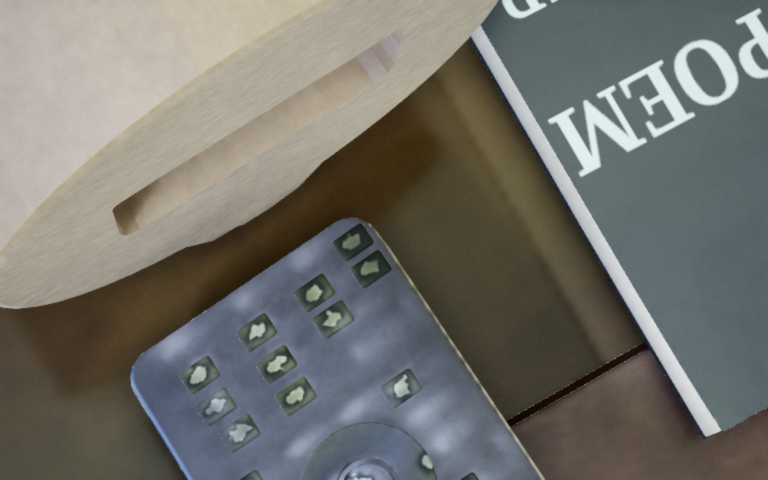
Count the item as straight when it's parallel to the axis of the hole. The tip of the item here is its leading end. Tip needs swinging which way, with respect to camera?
Toward the camera.

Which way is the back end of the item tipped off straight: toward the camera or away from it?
The back end is tipped toward the camera.

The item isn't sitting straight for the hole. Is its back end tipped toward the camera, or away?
Toward

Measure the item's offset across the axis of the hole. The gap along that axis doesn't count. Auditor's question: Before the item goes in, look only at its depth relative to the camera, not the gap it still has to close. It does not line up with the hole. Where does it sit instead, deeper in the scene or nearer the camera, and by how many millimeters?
Deeper in the scene, 39.7 mm

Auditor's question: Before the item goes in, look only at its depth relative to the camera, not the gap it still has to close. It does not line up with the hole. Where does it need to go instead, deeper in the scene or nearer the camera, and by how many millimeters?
Nearer the camera, 39.7 mm

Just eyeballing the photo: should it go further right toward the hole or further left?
It should go further right.

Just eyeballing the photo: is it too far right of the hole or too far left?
It's too far left.

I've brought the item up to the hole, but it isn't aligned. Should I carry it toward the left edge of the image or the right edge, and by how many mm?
The right edge, 18.8 mm
